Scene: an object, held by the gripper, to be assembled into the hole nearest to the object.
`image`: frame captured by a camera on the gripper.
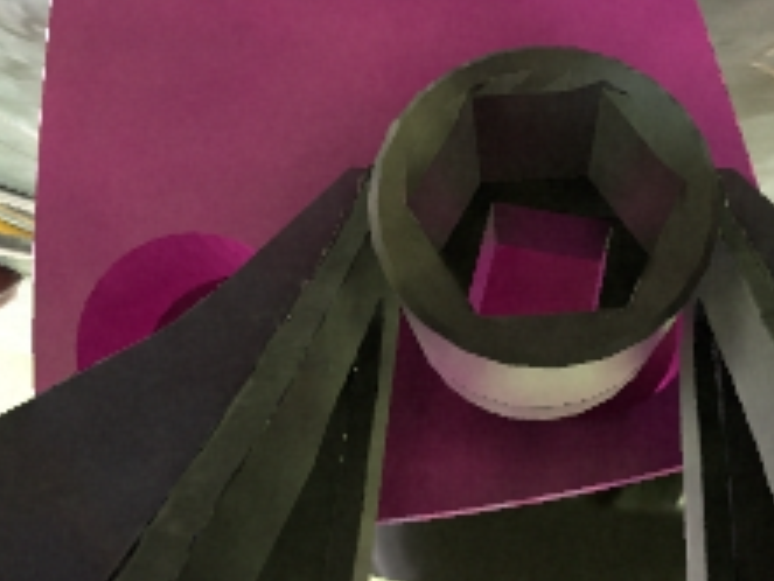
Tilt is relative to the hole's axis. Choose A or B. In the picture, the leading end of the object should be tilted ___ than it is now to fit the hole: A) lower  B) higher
B
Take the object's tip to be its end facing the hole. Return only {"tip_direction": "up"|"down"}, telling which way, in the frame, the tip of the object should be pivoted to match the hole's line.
{"tip_direction": "up"}
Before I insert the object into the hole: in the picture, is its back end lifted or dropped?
Lifted
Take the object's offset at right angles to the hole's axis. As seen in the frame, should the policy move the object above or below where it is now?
Above
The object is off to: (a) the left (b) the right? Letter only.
a
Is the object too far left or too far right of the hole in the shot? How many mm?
Left, 4.3 mm
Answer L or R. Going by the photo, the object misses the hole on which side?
L
